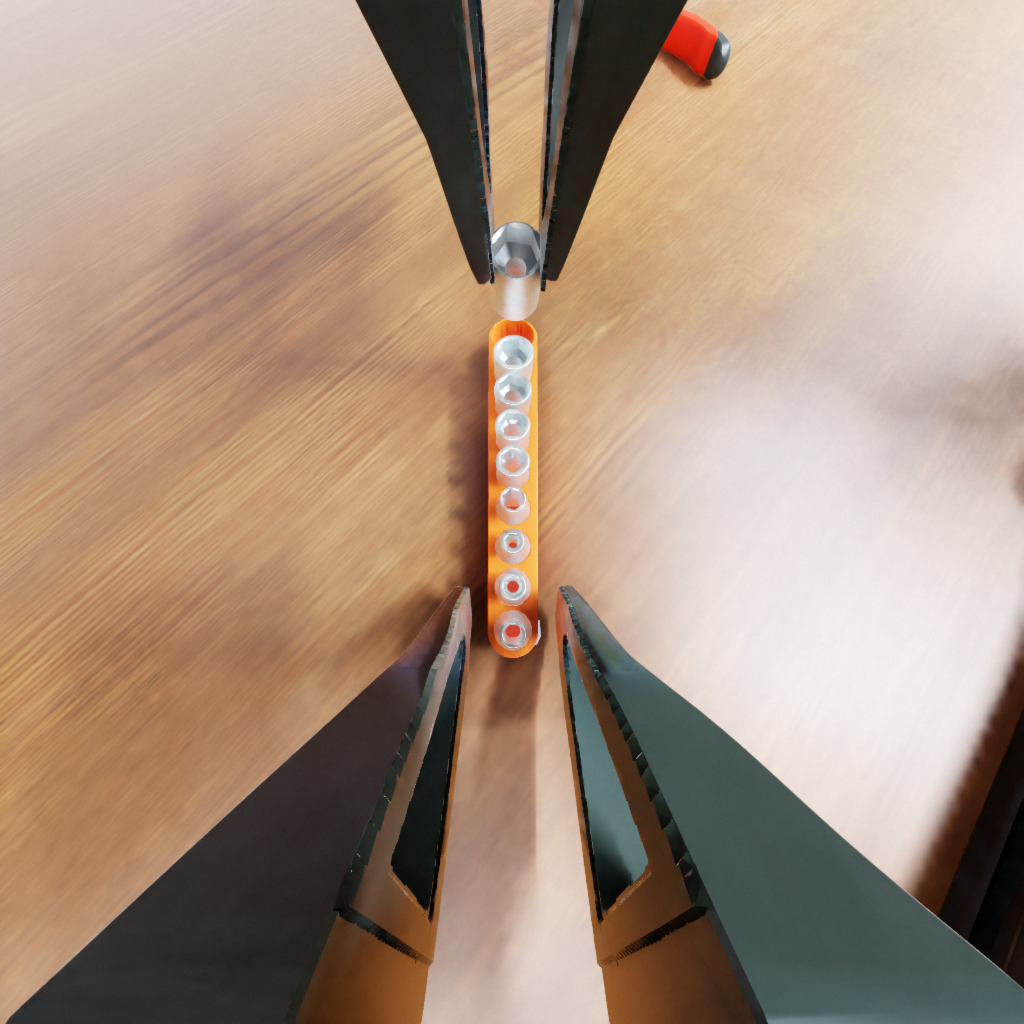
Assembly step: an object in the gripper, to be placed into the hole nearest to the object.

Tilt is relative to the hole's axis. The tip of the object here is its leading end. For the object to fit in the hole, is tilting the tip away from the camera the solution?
No
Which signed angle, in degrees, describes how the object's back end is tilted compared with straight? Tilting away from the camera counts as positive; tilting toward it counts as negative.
-17°
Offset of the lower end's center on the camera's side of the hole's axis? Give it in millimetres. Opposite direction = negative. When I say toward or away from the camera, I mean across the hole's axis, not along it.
0.3
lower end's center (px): x=514, y=297
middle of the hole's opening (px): x=512, y=335
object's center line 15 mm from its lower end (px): x=516, y=264
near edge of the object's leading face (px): x=514, y=321
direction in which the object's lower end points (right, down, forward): [-0.02, -0.05, 1.00]
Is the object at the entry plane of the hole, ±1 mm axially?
no
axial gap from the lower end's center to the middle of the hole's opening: 16.7 mm
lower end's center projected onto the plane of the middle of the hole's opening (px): x=514, y=336
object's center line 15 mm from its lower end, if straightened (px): x=515, y=250
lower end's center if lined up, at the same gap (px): x=513, y=296
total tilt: 17°
